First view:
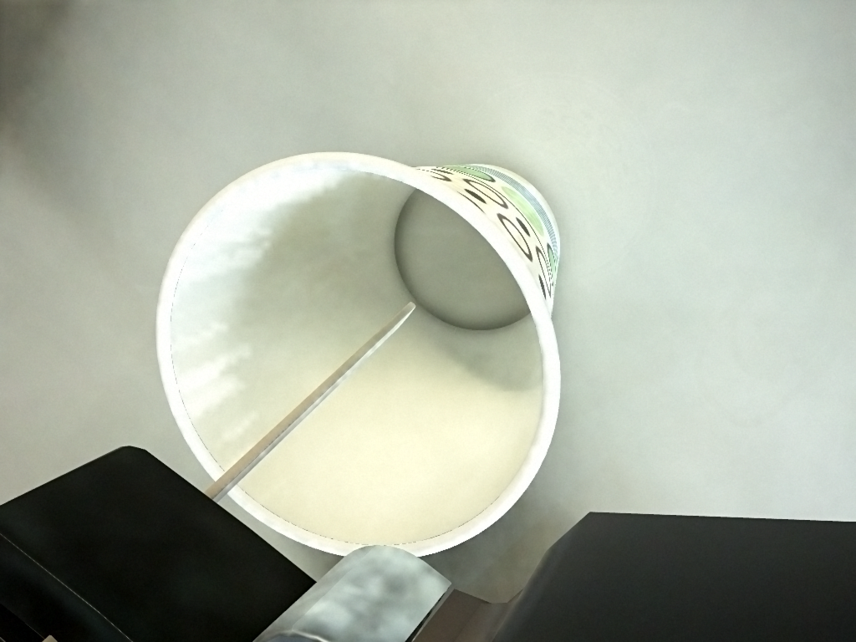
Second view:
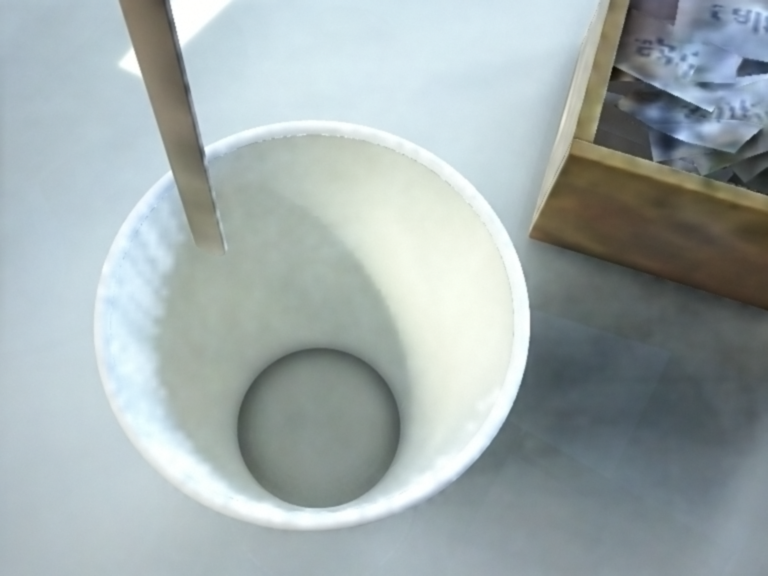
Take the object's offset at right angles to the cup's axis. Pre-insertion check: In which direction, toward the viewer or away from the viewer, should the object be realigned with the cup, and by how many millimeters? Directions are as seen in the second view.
Toward the viewer, 12.5 mm
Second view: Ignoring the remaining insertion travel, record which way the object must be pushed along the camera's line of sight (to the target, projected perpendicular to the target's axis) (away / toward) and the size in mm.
Toward, 12.5 mm
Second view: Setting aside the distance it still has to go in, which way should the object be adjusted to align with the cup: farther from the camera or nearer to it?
Nearer
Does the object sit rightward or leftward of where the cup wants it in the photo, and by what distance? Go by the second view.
Leftward, 18.1 mm
